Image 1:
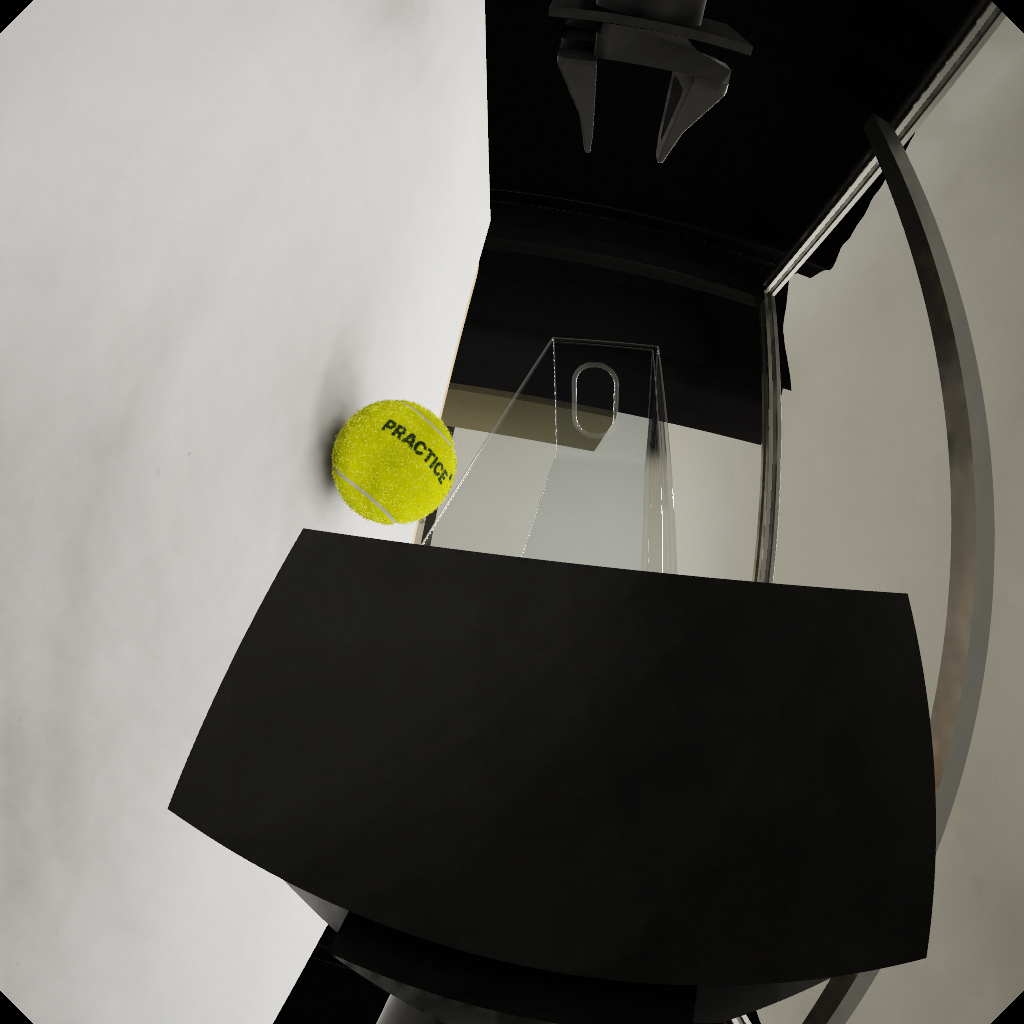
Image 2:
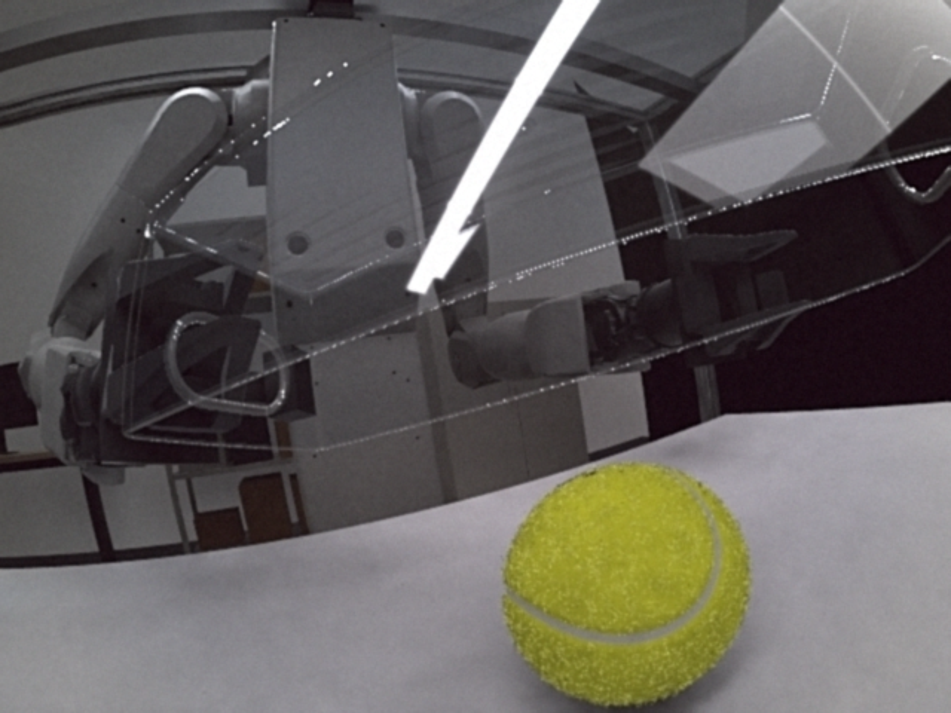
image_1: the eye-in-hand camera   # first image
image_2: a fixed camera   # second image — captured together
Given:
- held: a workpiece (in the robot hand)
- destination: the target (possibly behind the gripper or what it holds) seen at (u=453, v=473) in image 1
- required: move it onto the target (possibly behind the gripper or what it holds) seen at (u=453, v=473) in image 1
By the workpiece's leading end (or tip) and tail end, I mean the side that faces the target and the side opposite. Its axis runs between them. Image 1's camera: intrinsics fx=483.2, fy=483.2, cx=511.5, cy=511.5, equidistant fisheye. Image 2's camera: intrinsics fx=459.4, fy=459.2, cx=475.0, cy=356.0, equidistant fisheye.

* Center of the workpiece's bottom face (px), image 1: (515,489)
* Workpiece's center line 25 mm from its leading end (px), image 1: (562,492)
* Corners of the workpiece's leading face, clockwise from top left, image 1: (553,334), (556,455), (449,757), (390,592)
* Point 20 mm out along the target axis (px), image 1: (491,479)
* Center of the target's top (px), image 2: (613,470)
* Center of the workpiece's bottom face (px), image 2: (594,339)
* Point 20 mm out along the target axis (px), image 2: (602,392)
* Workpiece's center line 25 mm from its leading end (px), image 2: (566,249)
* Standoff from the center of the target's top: 33 mm
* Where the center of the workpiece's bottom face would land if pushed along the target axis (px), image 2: (614,473)
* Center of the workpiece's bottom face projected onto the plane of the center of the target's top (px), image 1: (453,478)
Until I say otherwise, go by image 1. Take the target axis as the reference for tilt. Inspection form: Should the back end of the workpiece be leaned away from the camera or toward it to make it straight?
The back end should be leaned 13° away from the camera.
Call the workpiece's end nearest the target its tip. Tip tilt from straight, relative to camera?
13° away from the camera.
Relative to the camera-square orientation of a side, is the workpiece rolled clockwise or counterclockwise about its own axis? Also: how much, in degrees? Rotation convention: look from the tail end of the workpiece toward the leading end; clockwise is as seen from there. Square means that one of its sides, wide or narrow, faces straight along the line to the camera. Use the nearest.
33° counterclockwise
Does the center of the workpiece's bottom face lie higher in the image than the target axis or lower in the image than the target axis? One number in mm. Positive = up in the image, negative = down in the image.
-2
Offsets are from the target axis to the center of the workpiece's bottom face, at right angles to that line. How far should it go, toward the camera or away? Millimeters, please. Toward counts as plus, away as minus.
+2 mm
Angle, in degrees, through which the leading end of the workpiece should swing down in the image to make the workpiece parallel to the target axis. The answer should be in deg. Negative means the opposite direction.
-6
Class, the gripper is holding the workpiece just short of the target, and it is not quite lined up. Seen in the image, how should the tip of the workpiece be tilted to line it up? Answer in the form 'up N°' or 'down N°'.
up 6°
